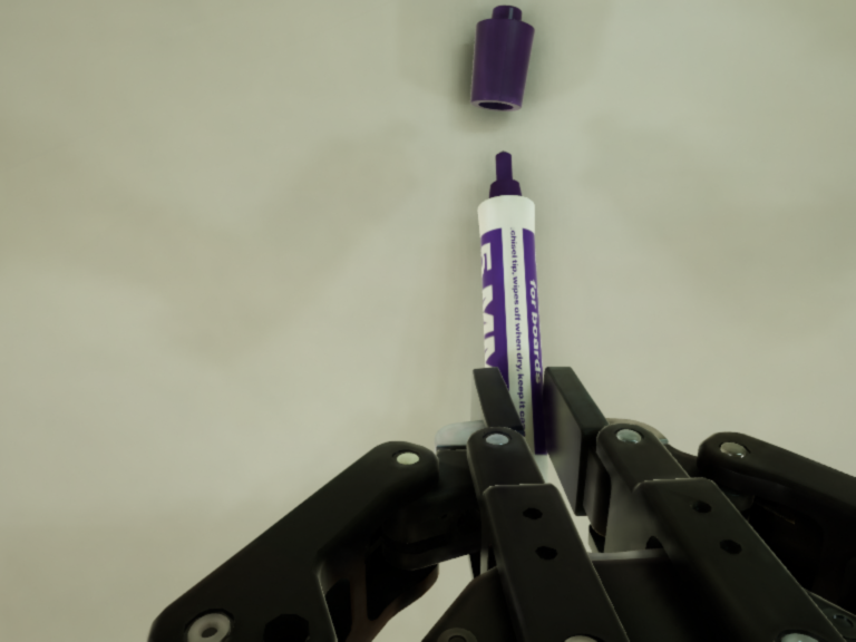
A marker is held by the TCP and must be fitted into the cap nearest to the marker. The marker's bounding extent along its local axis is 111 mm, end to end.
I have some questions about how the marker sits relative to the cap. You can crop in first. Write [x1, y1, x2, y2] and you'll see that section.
[420, 70, 600, 250]
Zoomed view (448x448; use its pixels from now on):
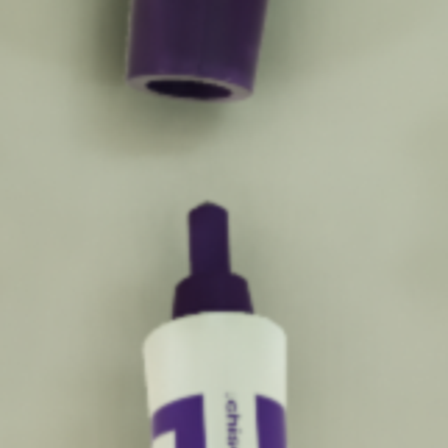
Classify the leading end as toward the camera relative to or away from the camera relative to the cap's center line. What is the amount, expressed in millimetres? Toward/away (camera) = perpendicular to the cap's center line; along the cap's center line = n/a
Toward, 7.6 mm
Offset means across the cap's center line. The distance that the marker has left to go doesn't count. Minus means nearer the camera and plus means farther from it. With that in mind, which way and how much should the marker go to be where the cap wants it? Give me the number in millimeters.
+7.6 mm
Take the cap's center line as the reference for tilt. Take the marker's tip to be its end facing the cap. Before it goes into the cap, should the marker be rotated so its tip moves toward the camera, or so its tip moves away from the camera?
It should be rotated so its tip moves toward the camera.
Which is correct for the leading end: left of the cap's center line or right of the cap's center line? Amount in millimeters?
Right, 4.0 mm
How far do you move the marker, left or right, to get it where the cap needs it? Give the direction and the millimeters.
4.0 mm left
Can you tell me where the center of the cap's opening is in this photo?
[188, 89]
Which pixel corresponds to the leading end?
[206, 200]
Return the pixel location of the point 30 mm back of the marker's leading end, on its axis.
[218, 425]
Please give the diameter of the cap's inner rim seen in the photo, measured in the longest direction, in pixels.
88 px
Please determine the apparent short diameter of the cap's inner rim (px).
18 px
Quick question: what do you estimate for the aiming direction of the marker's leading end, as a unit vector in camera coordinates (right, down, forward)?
[-0.01, -0.97, 0.25]
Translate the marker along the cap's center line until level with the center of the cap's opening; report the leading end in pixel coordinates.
[221, 79]
